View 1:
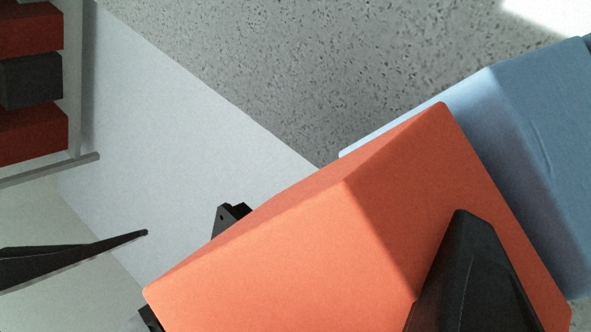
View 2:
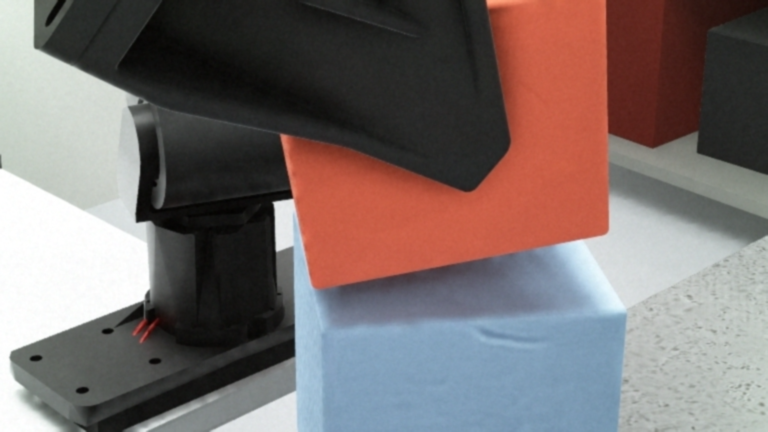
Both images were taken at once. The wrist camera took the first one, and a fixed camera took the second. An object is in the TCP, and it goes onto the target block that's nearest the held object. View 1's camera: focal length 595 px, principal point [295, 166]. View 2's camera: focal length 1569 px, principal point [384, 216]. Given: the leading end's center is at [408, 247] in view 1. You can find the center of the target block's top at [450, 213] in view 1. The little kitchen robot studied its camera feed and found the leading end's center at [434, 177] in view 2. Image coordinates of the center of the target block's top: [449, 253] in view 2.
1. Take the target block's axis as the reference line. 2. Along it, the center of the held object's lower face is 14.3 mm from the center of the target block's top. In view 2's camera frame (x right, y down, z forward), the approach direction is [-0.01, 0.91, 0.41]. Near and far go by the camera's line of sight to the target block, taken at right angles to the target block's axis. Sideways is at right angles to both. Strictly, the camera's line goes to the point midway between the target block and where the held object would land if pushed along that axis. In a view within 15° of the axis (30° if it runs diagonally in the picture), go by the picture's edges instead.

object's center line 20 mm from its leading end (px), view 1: [379, 287]
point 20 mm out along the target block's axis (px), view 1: [405, 242]
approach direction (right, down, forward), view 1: [0.70, -0.28, 0.66]
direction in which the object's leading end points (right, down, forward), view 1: [0.48, -0.32, 0.82]
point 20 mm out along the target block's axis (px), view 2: [451, 159]
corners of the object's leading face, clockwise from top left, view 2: [278, 124], [538, 77], [611, 237], [312, 293]
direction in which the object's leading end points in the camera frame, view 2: [0.10, 0.78, 0.62]
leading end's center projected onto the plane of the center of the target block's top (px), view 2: [432, 243]
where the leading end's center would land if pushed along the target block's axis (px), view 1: [440, 227]
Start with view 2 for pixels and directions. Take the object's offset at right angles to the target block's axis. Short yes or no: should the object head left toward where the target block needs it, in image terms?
No
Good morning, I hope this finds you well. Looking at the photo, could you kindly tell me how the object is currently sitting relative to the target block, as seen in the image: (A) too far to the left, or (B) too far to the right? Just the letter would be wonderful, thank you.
A
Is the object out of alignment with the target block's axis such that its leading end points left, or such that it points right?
right
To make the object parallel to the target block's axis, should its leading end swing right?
no
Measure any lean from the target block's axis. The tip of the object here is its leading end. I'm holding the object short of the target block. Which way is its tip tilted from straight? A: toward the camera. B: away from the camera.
B
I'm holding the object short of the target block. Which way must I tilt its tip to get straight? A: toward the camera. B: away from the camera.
A
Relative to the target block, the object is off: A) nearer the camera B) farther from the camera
B
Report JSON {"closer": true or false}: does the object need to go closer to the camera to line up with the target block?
{"closer": true}
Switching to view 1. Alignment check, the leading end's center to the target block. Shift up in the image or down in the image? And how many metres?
0.001 m up
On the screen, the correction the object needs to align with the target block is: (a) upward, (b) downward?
(a) upward
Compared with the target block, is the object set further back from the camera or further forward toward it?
Further back
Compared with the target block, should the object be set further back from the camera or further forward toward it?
Further forward
